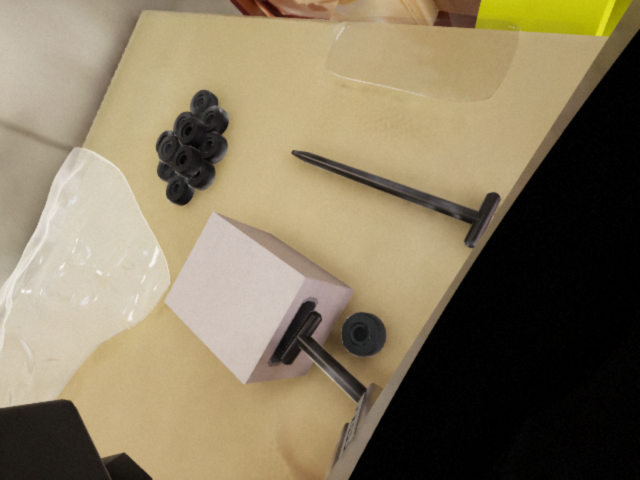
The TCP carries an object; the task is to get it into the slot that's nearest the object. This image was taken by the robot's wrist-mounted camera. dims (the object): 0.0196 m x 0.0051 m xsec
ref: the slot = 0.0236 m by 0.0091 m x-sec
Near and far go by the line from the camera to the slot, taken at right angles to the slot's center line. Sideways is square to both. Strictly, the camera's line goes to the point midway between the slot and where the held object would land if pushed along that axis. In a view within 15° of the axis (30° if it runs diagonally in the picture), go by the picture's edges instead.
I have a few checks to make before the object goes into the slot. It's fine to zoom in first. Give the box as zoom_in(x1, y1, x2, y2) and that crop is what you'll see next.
zoom_in(250, 260, 410, 420)
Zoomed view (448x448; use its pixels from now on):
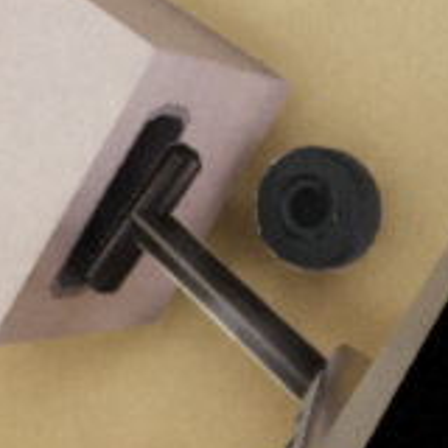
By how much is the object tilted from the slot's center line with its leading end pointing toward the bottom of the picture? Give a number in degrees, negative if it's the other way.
-3
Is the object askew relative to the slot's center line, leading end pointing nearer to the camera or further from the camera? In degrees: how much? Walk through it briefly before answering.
If it were straight, the object would be seen about 63° from end-on
It's seen about 57° from end-on
Its back end leans 63 - 57 = 6° nearer to the camera, so its leading end points further from the camera
So: Further, 6 deg
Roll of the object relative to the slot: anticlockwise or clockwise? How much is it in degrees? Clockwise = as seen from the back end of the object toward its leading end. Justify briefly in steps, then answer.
Across its leading end, its midline runs from (83,275) to (178,136)
Matched to the slot, that would run from (89,276) to (173,135)
So it's rolled about 6° clockwise
So: Clockwise, 6 deg
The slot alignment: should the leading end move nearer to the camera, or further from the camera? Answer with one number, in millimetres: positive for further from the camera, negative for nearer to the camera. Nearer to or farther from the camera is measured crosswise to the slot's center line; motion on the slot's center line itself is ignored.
-0.3
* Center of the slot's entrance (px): (121,201)
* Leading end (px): (130,206)
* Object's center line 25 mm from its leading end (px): (279,348)
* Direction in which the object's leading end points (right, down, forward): [-0.65, -0.44, 0.63]
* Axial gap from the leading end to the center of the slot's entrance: 1.1 mm
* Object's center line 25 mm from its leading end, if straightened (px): (295,343)
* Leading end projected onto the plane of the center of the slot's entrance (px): (124,200)
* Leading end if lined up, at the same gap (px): (128,207)
